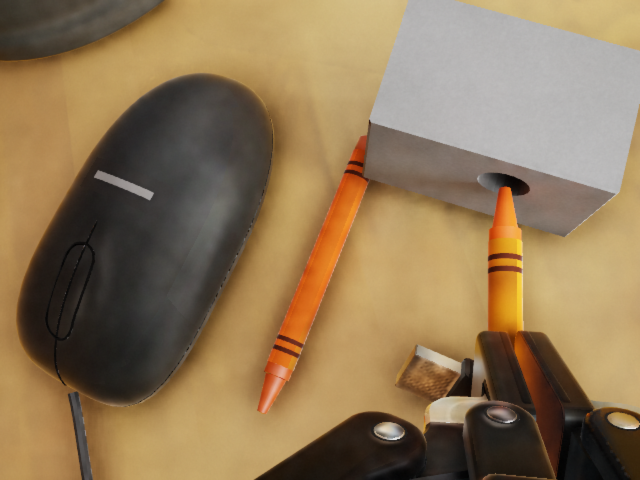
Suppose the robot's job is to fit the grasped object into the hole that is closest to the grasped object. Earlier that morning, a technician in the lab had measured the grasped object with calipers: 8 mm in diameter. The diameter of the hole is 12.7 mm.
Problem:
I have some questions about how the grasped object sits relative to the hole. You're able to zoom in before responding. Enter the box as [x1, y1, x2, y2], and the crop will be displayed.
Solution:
[430, 140, 580, 290]
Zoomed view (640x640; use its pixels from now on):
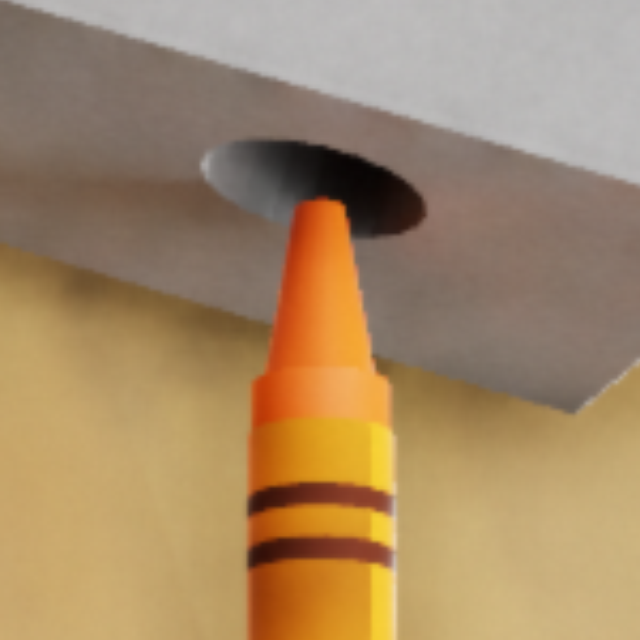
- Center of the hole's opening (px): (312, 189)
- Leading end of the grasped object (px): (318, 201)
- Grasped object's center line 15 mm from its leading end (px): (320, 453)
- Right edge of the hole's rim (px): (426, 216)
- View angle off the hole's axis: 67°
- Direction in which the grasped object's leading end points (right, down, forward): [0.06, -0.96, 0.26]
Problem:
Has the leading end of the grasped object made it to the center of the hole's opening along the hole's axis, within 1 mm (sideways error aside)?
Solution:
Yes
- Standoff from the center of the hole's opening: 0.0 mm
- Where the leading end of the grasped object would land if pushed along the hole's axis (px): (319, 201)
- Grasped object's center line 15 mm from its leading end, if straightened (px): (253, 441)
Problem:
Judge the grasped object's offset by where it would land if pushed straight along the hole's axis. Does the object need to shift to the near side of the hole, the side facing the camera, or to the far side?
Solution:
near
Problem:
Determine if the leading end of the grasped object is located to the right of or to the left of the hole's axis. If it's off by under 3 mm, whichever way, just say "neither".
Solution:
neither
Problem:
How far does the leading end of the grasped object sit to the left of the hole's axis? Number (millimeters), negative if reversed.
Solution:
-0.5
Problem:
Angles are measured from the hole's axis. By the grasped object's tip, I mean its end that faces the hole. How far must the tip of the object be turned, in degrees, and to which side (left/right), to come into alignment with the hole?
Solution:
14 degrees, right
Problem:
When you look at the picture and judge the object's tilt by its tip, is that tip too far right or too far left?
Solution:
The tip is too far left.
